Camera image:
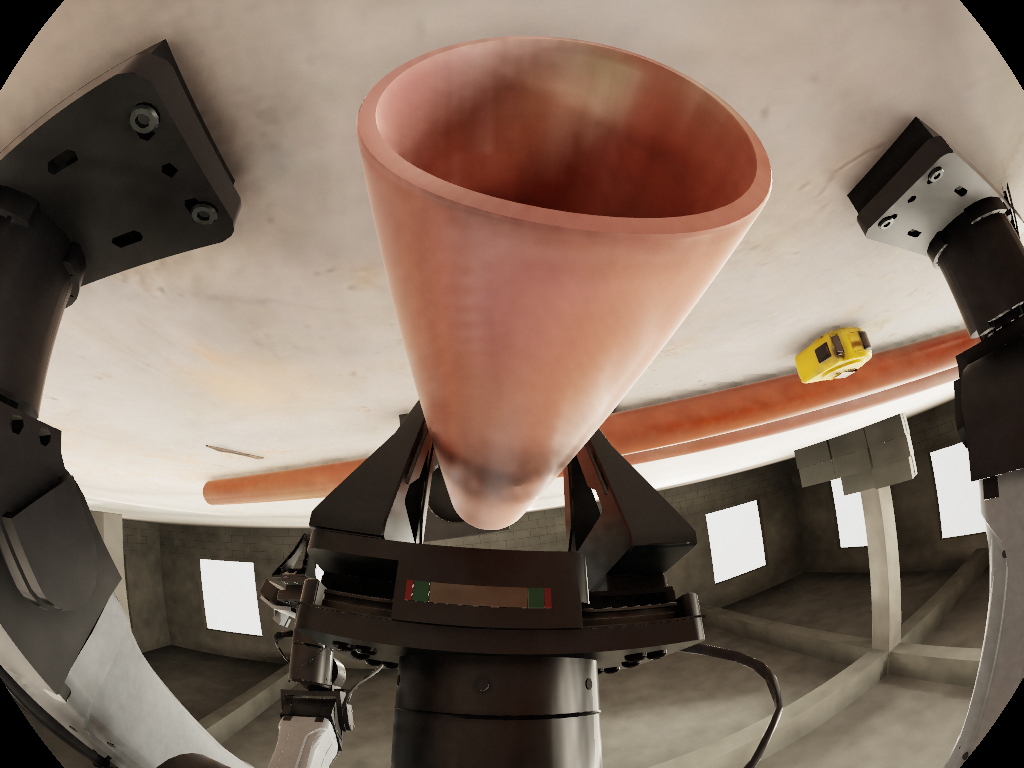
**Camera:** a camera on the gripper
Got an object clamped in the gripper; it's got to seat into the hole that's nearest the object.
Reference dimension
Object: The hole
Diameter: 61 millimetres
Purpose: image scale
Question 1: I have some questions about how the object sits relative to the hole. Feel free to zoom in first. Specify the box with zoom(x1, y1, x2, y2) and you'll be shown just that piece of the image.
zoom(340, 310, 600, 570)
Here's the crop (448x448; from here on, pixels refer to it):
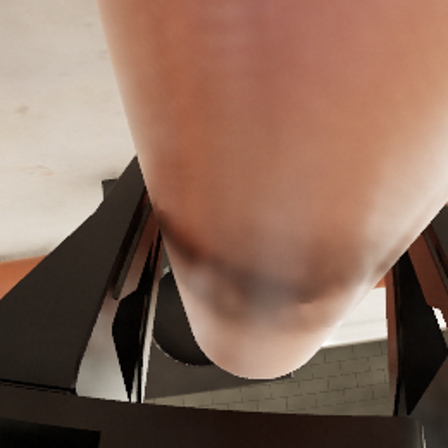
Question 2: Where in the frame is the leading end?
(259, 310)
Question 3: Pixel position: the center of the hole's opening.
(198, 311)
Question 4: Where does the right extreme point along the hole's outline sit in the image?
(253, 312)
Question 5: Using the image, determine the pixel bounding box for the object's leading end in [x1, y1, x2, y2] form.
[189, 243, 328, 378]
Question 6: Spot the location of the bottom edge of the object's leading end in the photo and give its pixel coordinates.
(259, 379)
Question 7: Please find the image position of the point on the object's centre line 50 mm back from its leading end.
(264, 282)
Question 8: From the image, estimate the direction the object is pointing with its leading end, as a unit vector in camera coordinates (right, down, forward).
[-0.09, 0.43, 0.90]
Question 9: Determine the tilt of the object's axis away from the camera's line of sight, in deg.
11°
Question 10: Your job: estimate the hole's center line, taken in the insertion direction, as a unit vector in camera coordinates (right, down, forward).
[-0.07, 0.33, 0.94]
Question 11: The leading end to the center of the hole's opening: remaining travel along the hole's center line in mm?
Unclear from nearly end-on: roughly 97 to 137 mm. A side view would help.
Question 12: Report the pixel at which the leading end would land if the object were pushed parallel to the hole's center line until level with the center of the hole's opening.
(255, 324)
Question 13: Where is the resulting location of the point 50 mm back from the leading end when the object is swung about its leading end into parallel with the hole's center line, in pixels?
(262, 298)
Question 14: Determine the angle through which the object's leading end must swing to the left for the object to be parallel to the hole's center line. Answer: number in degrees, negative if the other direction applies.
-1
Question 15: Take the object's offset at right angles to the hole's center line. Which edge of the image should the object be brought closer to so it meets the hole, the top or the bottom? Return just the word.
top
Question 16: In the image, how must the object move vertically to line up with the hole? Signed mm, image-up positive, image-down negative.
+6.9 mm
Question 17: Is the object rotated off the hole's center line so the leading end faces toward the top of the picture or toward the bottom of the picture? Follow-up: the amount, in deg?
down, 6°
